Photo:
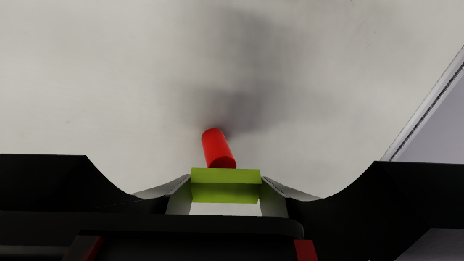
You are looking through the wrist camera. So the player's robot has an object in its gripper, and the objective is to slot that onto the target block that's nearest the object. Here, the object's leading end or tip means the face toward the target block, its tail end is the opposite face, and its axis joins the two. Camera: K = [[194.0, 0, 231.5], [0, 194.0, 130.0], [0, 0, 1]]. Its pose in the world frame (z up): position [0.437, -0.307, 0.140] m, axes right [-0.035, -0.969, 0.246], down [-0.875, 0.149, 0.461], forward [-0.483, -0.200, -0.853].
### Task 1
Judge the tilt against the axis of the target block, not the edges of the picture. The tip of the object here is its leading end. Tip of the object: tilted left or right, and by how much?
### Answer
Right by 16°

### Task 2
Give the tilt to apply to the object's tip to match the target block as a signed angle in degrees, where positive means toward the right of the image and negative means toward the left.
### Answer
-16°

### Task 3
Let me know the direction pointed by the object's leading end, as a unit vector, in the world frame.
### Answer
[0.17, -0.24, -0.95]

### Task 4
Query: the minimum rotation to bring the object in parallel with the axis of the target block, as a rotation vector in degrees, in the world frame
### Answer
[14, 10, 0]

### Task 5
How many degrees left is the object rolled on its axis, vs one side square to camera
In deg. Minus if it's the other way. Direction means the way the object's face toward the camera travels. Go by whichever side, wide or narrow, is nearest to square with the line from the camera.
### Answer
0

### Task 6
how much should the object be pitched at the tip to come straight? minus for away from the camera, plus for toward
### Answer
-8°

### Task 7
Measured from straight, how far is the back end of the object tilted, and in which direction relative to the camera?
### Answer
8°, away from the camera
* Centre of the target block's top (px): (222,168)
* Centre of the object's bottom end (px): (225,179)
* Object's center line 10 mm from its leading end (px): (225,190)
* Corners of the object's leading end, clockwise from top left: (191,167), (259,169), (255,189), (194,188)
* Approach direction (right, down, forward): [-0.25, -0.46, 0.85]
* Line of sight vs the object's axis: 53°
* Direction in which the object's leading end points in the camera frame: [-0.01, -0.63, 0.78]
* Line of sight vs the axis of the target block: 41°
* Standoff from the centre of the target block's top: 13.1 mm
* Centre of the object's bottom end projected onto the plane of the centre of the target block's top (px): (222,168)
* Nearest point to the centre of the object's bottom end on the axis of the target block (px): (226,179)
